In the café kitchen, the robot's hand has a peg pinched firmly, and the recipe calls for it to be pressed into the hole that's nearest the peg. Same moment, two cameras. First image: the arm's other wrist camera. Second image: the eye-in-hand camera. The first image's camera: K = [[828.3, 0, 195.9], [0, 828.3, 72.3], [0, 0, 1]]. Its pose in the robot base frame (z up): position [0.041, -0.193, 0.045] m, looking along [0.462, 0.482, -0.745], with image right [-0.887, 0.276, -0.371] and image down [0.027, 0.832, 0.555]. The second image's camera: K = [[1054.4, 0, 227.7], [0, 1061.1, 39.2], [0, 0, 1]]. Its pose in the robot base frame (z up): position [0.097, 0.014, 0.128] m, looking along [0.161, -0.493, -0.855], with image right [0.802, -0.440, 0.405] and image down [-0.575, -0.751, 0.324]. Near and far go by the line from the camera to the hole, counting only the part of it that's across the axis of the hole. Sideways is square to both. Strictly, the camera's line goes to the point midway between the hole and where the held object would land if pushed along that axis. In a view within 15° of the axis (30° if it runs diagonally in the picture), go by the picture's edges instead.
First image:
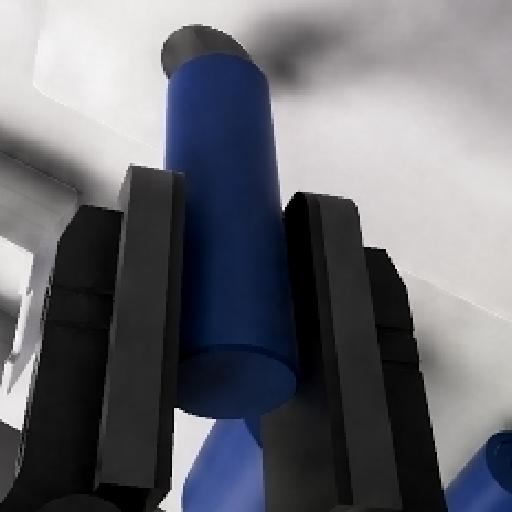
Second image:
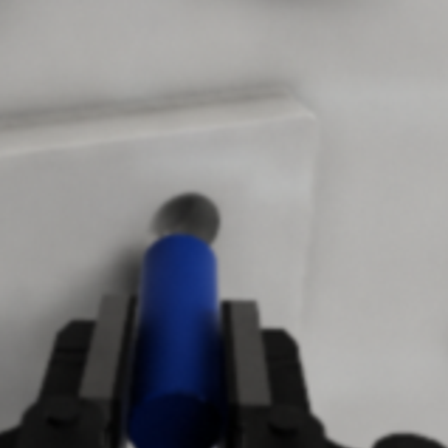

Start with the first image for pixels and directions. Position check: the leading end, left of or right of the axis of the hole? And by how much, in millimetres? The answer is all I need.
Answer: right, 3.3 mm
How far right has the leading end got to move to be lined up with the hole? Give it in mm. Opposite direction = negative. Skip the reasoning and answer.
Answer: -3.3
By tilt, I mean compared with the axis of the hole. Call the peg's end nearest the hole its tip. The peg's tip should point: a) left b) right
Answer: b
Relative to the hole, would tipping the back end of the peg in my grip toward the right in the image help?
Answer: No
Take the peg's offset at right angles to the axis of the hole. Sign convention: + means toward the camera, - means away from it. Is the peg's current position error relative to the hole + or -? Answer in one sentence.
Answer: The error is +.
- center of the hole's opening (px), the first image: [207, 69]
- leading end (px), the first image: [217, 91]
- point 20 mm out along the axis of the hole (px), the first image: [158, 143]
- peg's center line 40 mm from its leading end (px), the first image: [226, 315]
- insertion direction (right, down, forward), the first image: [0.37, -0.55, 0.74]
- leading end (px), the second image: [179, 265]
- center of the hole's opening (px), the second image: [183, 229]
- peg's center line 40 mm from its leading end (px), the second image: [175, 393]
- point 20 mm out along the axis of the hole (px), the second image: [220, 276]
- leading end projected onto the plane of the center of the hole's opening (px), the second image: [166, 247]
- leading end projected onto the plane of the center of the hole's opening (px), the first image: [235, 63]
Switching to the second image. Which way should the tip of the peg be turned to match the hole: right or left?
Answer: Left
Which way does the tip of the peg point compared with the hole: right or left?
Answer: Right
